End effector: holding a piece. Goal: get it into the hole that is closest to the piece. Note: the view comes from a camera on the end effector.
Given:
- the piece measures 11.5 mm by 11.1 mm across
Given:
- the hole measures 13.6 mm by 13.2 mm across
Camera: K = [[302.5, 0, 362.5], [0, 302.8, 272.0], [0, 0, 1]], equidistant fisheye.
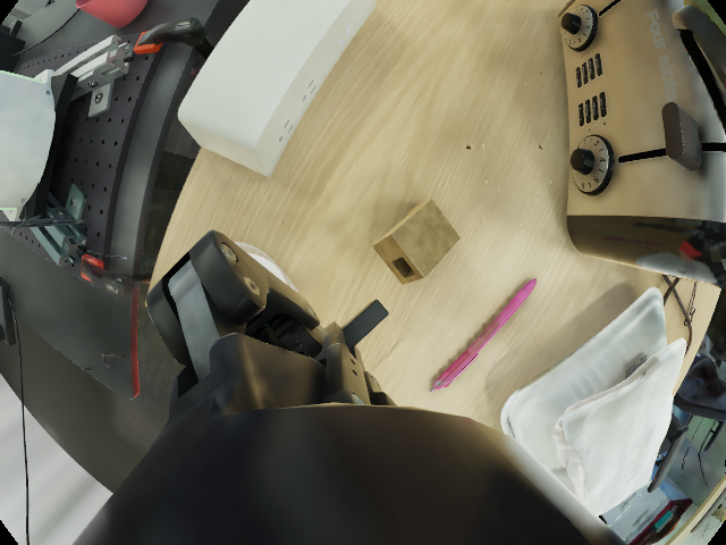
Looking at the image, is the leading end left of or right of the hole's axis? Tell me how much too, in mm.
6.8 mm right

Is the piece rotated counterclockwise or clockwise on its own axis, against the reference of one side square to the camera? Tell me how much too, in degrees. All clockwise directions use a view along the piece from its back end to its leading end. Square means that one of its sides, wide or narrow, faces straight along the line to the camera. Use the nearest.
8 deg clockwise

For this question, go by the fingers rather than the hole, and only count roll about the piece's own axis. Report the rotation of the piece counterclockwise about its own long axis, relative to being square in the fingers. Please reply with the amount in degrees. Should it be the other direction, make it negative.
7

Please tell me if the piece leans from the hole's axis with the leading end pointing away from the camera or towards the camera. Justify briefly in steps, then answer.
Leading end at (380, 306)
20 mm back along its center line: (355, 330)
If it were straight, that would be at (357, 330)
The difference has a component of 1.0 px away from the camera
At about 0.56 px/mm, that's 1.0 / 0.56 = 1.8 mm
Its back end leans asin(1.8 / 20) = 5° that way, so its leading end points towards the camera
Answer: towards
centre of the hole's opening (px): (403, 267)
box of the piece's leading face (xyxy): [371, 298, 390, 315]
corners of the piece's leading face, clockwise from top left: (371, 300), (377, 298), (390, 313), (383, 315)
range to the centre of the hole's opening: 18.7 cm
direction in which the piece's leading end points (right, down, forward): [0.71, -0.60, 0.35]
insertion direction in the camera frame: [0.66, -0.60, 0.44]
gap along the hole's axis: 29.6 mm
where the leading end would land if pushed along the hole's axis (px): (411, 275)
